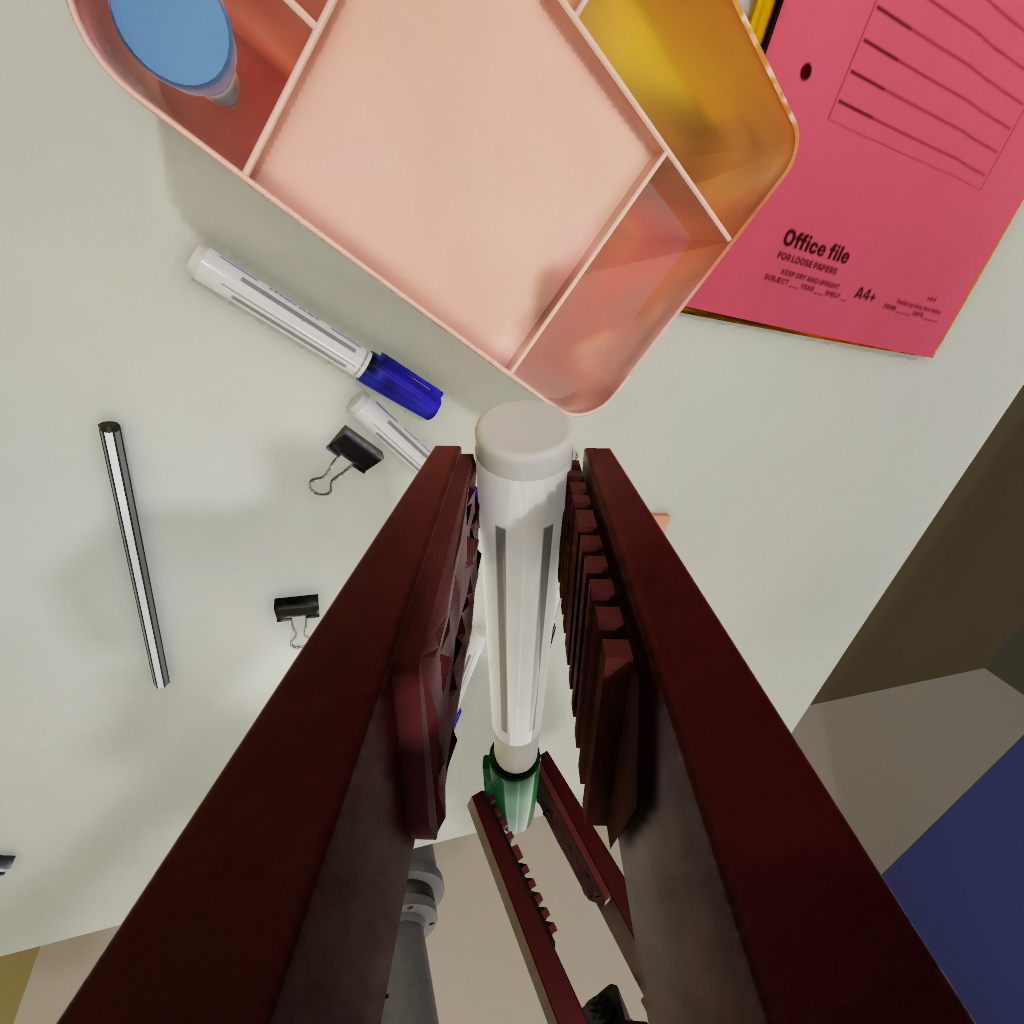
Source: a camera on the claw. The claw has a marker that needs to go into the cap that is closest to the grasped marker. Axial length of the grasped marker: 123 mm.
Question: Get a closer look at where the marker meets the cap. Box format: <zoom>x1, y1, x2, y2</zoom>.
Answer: <zoom>430, 660, 620, 850</zoom>
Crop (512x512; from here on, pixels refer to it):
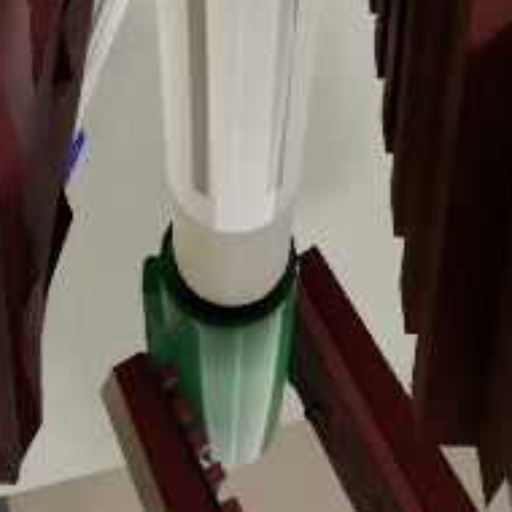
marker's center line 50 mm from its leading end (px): [236, 46]
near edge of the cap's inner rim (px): [228, 321]
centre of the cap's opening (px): [228, 256]
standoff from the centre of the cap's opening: 2 mm
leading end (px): [231, 245]
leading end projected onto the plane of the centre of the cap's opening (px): [231, 252]
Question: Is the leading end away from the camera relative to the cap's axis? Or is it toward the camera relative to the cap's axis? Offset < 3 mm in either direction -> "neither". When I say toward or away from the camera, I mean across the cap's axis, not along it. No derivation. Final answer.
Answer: neither
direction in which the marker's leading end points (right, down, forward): [0.00, 0.70, 0.72]
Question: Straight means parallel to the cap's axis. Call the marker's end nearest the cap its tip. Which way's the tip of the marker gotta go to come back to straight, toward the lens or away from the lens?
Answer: Toward
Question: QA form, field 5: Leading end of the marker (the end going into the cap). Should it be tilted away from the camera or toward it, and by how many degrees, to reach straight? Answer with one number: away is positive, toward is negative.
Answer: -8°
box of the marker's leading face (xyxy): [173, 186, 289, 308]
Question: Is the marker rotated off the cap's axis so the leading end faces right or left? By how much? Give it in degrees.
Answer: left, 1°
